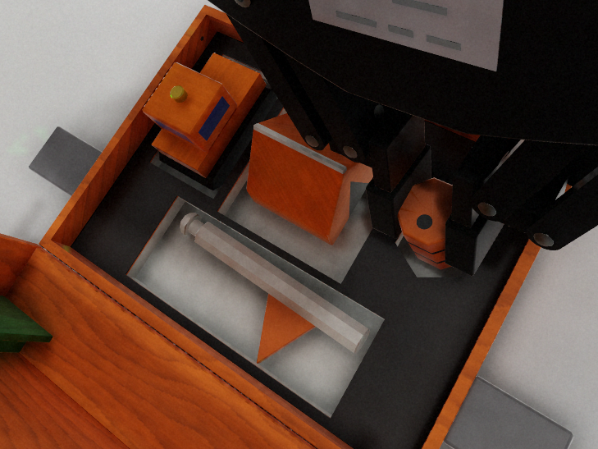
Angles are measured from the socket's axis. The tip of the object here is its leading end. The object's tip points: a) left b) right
b
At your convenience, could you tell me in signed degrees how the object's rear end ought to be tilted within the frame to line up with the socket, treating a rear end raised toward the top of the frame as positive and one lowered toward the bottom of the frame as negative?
-4.5°
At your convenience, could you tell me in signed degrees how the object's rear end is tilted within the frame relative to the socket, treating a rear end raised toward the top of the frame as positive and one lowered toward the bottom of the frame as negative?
+4.5°
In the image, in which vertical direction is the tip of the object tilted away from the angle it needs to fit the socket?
Down
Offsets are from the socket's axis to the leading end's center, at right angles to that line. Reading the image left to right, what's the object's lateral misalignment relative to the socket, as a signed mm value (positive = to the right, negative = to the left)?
+1.8 mm
